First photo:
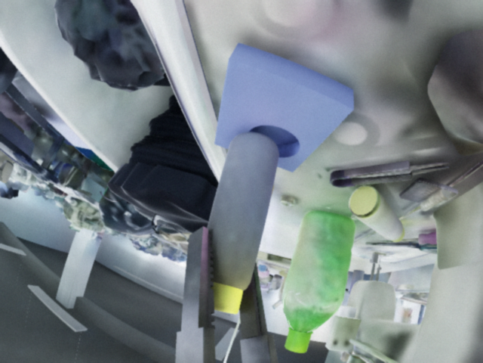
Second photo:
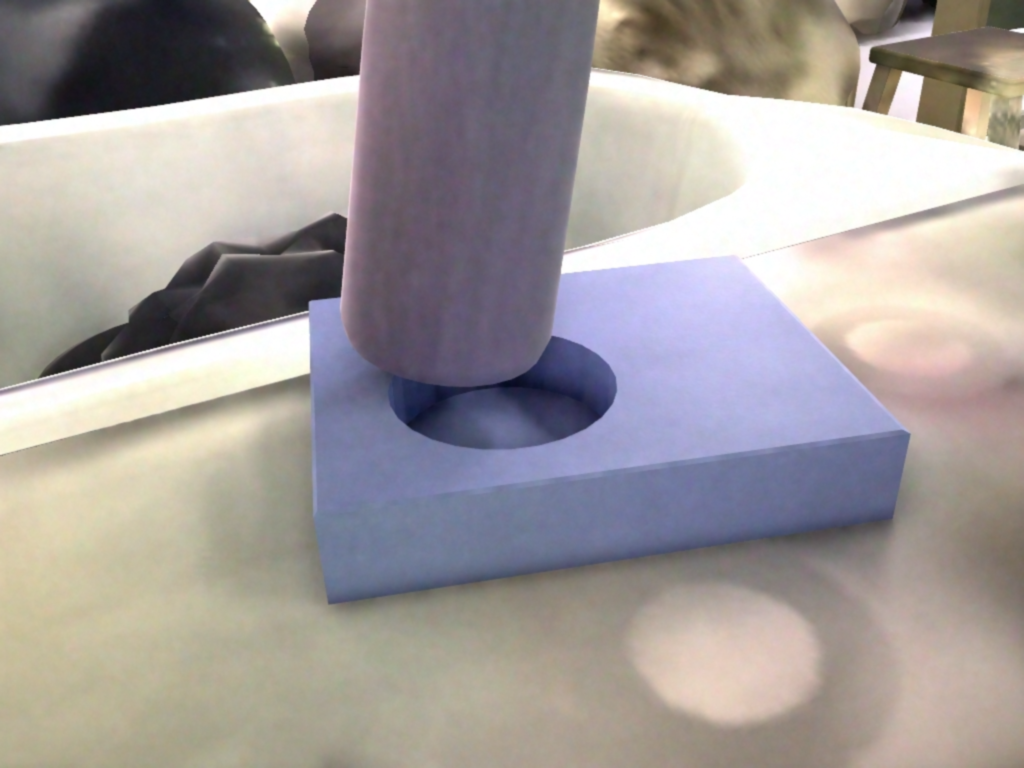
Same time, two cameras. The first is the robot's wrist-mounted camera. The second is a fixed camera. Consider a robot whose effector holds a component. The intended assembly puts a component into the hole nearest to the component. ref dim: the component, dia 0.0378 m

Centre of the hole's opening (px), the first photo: (273, 142)
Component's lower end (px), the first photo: (254, 148)
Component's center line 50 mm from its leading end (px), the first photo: (240, 207)
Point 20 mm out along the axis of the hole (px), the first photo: (267, 165)
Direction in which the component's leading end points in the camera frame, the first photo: [0.21, -0.83, 0.52]
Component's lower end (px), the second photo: (445, 336)
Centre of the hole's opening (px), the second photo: (502, 384)
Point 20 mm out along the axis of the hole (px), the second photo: (498, 280)
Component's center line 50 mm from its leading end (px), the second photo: (477, 55)
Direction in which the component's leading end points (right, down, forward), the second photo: [-0.13, 0.85, 0.52]
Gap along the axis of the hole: 4.9 mm
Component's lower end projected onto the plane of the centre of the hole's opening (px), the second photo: (446, 359)
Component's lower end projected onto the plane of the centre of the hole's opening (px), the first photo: (256, 143)

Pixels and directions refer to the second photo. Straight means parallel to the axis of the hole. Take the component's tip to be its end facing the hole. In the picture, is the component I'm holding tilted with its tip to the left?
Yes

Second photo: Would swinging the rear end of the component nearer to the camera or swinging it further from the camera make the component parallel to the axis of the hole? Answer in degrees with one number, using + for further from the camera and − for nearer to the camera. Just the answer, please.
1

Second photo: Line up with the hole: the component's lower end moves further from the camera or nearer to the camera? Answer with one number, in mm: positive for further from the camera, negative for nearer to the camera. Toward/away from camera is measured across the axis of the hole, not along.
-10.0

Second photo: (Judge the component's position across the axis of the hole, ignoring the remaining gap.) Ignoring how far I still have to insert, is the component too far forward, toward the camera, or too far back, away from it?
It's too far back.
